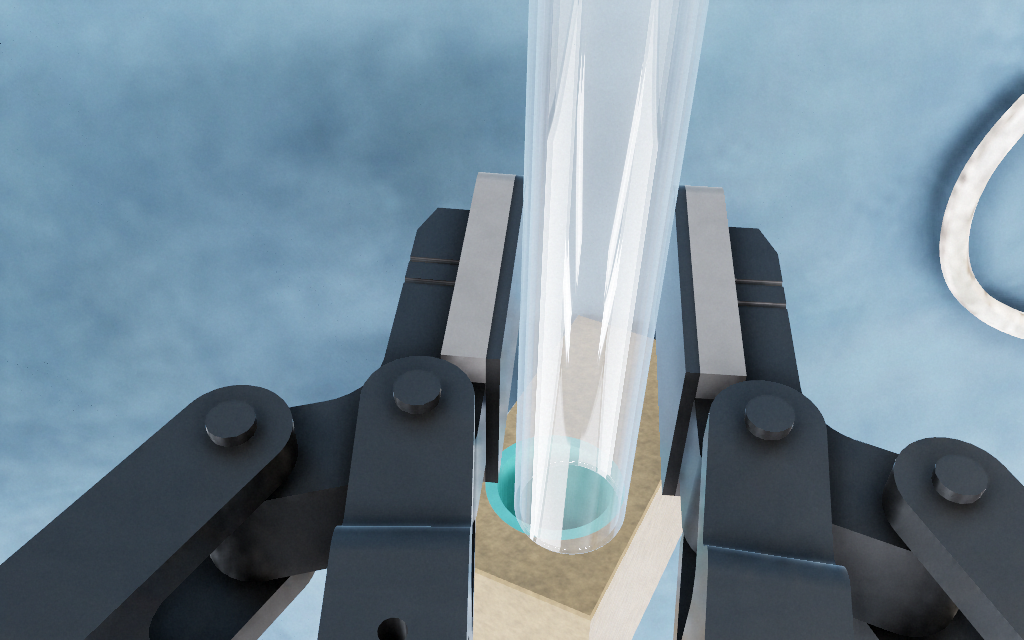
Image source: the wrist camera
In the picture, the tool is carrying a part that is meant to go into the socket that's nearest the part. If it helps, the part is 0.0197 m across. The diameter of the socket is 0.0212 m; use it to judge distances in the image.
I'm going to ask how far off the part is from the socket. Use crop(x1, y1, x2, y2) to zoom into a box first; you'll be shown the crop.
crop(320, 80, 880, 640)
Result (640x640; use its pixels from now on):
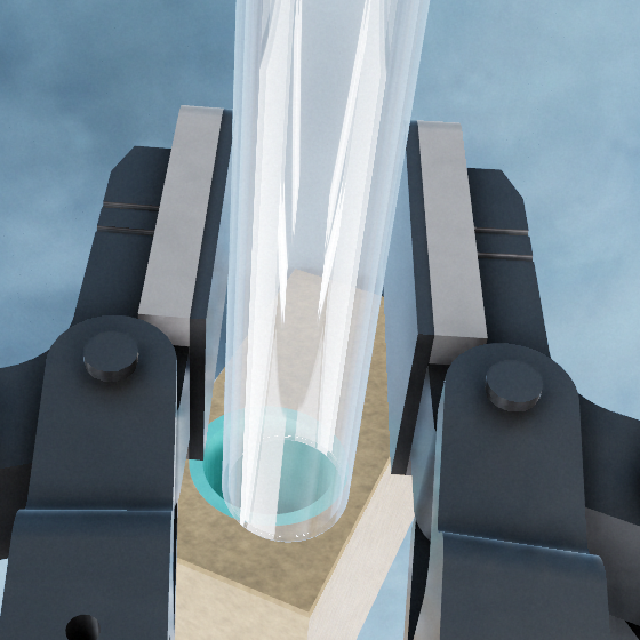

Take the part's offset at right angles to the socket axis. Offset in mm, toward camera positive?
6.4 mm

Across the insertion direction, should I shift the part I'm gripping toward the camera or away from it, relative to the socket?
I should shift it away from the camera.

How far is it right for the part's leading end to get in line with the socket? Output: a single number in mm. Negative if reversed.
-2.9

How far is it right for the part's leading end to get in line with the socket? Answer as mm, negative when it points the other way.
-2.9

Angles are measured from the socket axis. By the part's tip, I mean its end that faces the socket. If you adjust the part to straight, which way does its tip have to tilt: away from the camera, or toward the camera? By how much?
Toward the camera, 7 degrees

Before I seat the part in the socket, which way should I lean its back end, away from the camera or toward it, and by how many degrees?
Away from the camera, by 7 degrees.

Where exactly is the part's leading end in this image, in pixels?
[285, 487]

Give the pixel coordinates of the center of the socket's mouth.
[268, 462]

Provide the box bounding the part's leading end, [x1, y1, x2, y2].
[222, 436, 348, 542]

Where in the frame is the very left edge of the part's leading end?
[222, 482]

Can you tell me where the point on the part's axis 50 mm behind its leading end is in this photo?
[306, 264]

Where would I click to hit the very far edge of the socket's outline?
[272, 415]

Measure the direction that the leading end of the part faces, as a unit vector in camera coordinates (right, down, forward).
[-0.01, 0.69, 0.72]

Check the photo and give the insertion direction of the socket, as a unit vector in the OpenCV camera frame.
[-0.02, 0.78, 0.63]

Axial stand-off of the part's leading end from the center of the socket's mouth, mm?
1.6 mm

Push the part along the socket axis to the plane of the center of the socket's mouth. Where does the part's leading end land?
[284, 494]
